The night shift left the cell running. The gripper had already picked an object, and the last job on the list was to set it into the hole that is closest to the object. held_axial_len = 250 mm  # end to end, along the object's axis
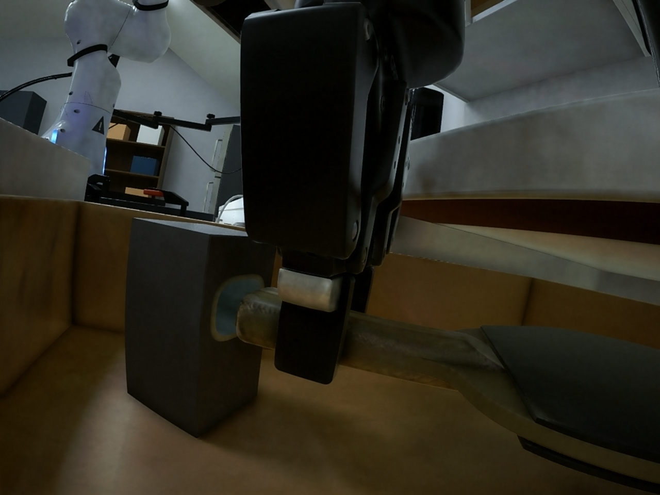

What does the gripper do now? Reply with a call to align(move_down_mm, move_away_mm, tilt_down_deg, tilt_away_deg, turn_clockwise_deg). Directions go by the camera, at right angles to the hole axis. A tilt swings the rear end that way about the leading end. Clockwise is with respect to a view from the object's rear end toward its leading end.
align(-0.3, 0.1, 1, 0, 0)
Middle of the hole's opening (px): [240, 306]
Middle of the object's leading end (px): [255, 311]
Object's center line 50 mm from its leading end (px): [368, 341]
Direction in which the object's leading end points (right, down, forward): [-0.94, -0.17, 0.30]
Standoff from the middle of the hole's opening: 0.0080 m
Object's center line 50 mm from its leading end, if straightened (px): [368, 343]
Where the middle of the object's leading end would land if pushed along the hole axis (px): [240, 306]
